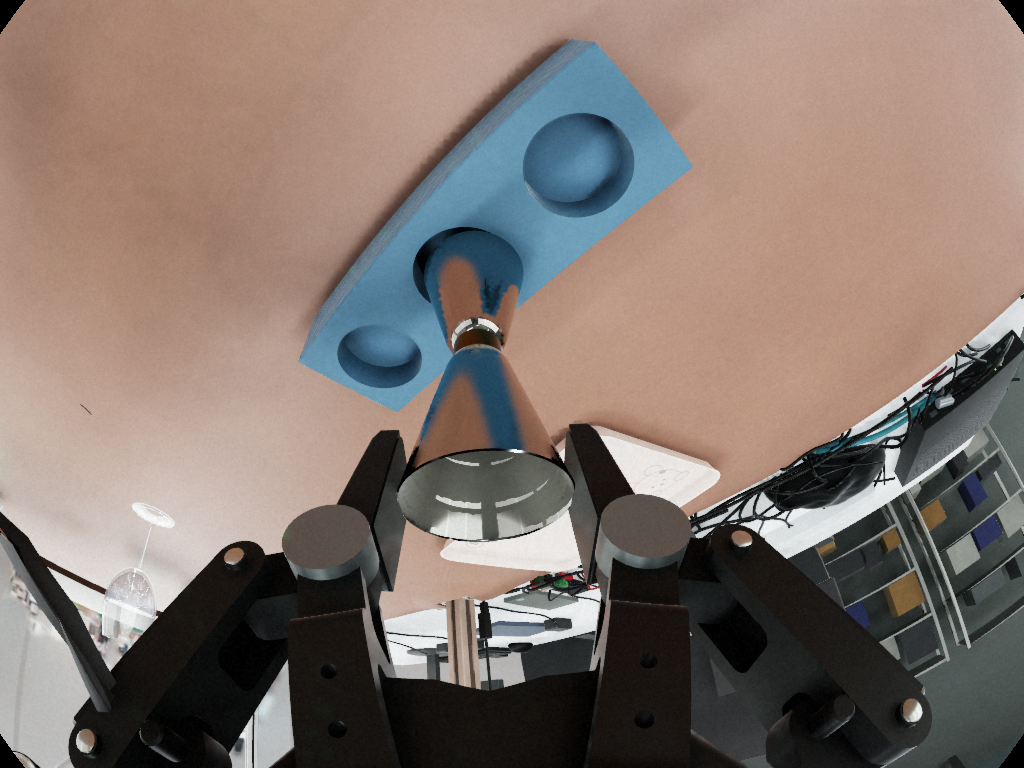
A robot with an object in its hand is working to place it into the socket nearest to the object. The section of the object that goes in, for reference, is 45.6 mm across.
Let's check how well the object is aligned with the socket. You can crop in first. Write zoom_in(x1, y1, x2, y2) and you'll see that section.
zoom_in(200, 100, 710, 610)
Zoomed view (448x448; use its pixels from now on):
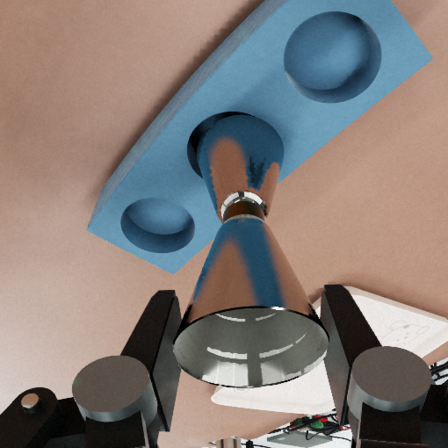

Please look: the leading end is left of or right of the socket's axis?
Right

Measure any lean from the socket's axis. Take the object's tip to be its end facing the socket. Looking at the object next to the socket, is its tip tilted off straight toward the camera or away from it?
Its tip is tilted off away from the camera.

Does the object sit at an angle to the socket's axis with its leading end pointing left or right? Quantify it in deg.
0°

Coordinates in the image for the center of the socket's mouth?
[231, 151]

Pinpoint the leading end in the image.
[240, 154]

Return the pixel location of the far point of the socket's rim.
[233, 187]

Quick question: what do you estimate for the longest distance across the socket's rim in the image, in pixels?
90

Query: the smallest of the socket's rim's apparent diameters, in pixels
75

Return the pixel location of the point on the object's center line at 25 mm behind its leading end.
[241, 180]

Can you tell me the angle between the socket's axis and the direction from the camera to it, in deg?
32

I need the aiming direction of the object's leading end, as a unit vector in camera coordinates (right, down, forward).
[-0.09, -0.69, 0.72]

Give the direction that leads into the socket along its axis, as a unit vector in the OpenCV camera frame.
[-0.10, -0.73, 0.68]

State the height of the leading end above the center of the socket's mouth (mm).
4

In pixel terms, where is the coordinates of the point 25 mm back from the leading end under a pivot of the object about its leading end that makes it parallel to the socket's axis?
[242, 183]

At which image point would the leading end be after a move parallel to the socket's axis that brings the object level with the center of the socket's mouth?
[240, 151]
